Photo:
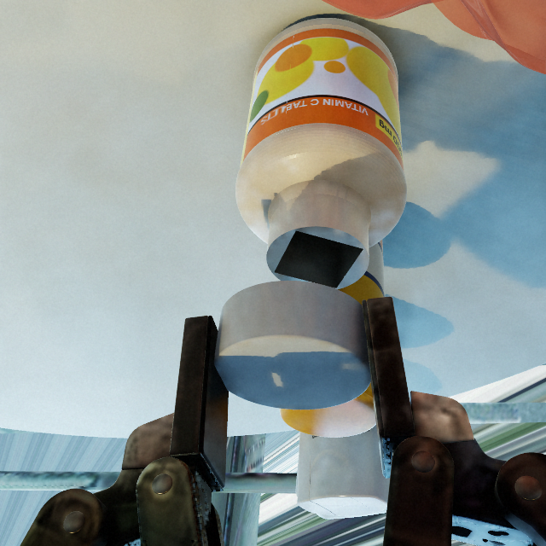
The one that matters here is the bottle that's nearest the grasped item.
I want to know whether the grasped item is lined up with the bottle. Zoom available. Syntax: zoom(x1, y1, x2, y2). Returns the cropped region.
zoom(160, 180, 460, 480)
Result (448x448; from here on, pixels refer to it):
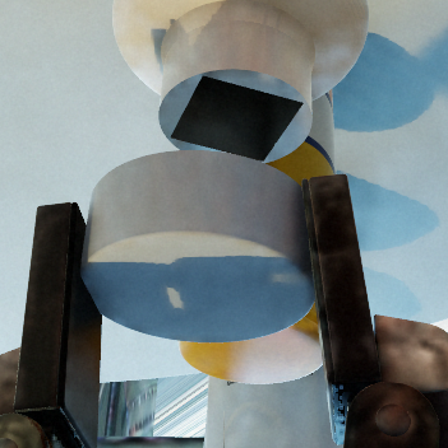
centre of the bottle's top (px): (234, 121)
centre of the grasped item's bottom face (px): (201, 215)
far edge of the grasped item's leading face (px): (199, 268)
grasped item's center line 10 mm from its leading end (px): (197, 265)
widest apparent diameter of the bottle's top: 153 px
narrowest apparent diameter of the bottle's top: 96 px
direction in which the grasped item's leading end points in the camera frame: [0.07, -0.80, 0.59]
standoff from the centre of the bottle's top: 28.7 mm
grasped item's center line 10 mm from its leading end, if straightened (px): (197, 264)
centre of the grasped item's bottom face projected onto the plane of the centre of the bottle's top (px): (209, 92)
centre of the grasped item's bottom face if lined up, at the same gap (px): (229, 242)
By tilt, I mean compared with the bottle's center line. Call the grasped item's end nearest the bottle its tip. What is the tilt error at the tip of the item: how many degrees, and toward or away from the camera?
2° toward the camera
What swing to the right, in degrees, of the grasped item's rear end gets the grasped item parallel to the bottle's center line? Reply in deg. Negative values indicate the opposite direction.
0
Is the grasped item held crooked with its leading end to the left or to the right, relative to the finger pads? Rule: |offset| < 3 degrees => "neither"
right
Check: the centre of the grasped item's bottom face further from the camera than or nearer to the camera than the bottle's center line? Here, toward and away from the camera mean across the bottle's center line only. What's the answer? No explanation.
nearer
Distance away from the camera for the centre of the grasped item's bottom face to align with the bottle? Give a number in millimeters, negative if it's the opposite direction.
8.3
